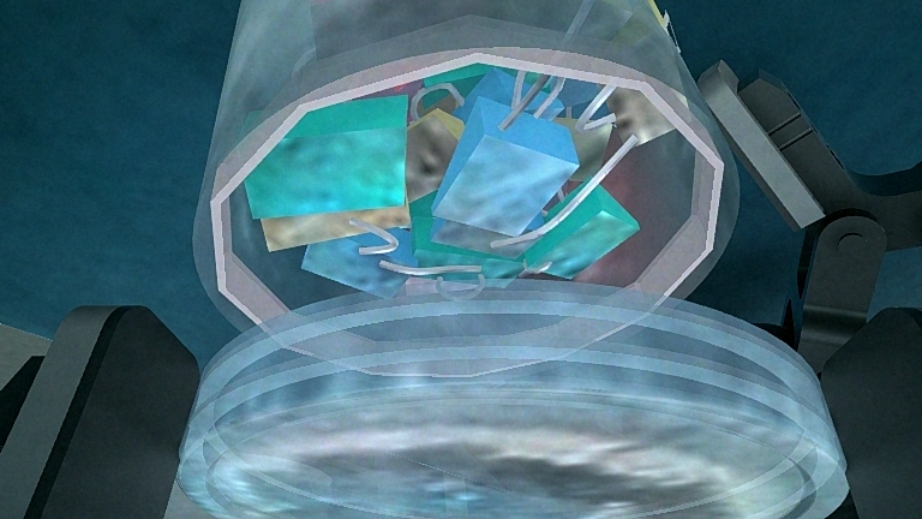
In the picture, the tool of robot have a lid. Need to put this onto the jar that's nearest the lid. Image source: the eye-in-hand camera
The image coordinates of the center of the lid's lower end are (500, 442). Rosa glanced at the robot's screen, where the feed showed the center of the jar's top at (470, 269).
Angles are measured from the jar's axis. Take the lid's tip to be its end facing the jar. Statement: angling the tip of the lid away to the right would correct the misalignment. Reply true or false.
false

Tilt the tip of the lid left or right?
Left

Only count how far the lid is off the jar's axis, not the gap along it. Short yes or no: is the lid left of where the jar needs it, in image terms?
No

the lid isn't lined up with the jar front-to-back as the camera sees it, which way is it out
back, away from the camera

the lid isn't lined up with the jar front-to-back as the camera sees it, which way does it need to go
forward, toward the camera

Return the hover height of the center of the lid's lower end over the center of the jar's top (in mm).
29.3 mm

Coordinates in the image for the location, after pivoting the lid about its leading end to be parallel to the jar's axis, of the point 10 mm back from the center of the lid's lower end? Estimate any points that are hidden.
(508, 501)

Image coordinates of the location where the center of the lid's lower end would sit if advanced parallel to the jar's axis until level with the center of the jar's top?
(480, 301)
